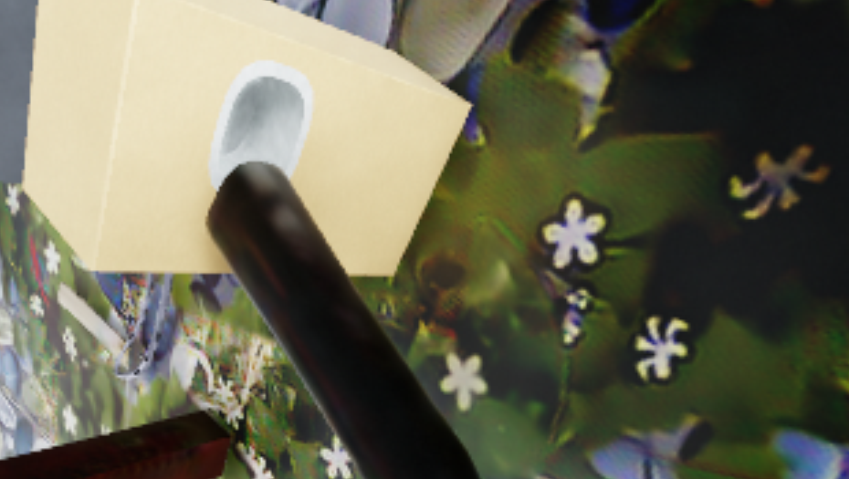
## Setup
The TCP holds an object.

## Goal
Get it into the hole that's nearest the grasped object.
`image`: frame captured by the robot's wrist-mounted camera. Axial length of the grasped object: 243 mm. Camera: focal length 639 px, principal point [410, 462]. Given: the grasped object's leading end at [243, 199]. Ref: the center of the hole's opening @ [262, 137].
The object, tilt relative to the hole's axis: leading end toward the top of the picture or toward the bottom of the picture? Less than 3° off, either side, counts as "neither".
Up
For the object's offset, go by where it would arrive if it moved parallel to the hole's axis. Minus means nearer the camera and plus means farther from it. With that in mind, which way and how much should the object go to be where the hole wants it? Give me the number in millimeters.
-5.0 mm
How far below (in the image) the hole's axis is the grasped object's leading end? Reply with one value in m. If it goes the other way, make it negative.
+0.0168
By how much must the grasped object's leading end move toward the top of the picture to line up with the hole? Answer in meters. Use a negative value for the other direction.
+0.0168
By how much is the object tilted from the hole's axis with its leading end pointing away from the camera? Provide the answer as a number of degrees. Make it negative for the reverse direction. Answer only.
-3.4
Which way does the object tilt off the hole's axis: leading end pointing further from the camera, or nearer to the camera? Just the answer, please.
Nearer
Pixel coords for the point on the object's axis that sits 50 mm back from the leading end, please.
[324, 327]
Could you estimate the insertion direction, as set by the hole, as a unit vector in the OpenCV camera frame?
[-0.64, -0.67, 0.37]
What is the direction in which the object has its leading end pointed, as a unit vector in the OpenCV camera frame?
[-0.52, -0.81, 0.27]
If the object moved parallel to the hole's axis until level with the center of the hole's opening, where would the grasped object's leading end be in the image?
[237, 193]
